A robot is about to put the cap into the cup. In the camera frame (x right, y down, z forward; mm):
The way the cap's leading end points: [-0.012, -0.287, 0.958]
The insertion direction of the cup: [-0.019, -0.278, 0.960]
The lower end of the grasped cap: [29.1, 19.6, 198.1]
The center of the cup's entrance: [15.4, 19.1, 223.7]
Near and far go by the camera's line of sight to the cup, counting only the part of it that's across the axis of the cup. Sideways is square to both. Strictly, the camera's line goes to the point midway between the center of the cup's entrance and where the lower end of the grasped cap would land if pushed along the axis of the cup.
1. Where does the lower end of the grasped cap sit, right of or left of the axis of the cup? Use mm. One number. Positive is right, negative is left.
+14.7
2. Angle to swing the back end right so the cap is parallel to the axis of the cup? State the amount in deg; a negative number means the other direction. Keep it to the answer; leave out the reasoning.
+1
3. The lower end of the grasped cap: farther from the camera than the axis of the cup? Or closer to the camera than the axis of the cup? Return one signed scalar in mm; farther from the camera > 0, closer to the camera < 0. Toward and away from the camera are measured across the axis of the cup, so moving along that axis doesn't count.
-2.0
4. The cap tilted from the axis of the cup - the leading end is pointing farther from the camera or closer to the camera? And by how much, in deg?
0°
